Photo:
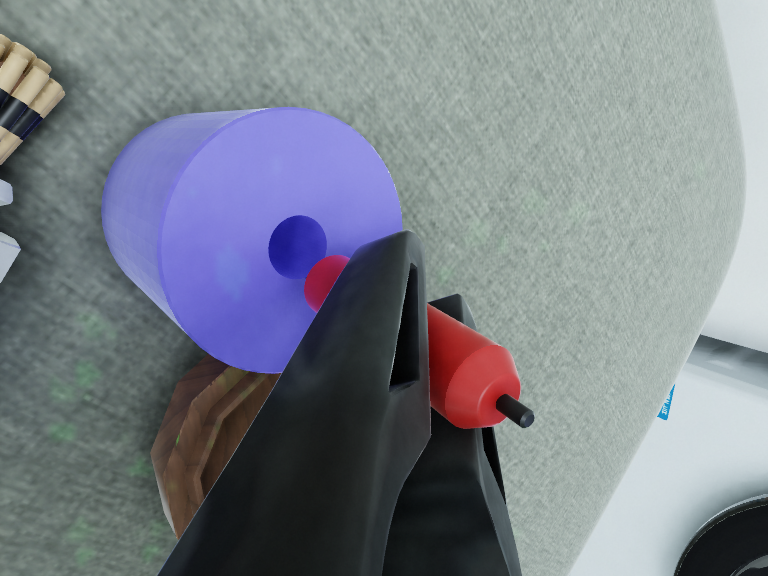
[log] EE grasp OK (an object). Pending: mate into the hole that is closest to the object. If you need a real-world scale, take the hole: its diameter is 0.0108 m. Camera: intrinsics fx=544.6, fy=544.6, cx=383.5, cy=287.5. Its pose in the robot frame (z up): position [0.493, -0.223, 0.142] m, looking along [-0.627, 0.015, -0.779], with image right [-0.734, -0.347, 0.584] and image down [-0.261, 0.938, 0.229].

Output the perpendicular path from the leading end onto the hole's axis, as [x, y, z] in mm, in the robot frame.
[3.1, -3.6, 0.0]
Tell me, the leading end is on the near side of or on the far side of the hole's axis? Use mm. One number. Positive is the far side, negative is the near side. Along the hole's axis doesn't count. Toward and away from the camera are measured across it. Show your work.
Leading end at (332, 284), hole at (298, 247)
Gap along the axis ≈ 8.7 mm
Pushed straight in, it lands at (306, 273)
Its miss has a component of 16.9 px to the far side
Scale that way ≈ 5.2 px/mm
Offset = 16.9 / 5.2 = 3.2 mm
So: 3.2
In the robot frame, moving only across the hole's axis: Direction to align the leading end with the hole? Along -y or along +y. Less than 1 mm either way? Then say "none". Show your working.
Move toward the bottom of the picture ≈ -3.5 mm, along [0.04, 1.00, 0.00]
Move to the far side ≈ -3.3 mm, along [-1.00, 0.04, 0.00]
y: -3.5 × 1.0 + -3.3 × 0.04 = -3.6 mm
So: -y
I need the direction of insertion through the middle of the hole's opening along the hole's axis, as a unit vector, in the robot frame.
[0.00, 0.00, -1.00]
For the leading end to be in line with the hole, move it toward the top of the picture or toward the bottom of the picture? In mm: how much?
3.5 mm up
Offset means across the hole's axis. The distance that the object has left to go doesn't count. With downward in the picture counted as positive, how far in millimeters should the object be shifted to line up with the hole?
-3.5 mm
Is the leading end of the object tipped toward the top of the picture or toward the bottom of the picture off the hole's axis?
Up
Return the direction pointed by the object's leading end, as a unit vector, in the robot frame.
[-0.01, -0.11, -0.99]
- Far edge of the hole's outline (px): (324, 258)
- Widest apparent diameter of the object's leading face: 63 px
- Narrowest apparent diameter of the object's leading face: 52 px
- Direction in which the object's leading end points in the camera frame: [-0.54, -0.32, 0.78]
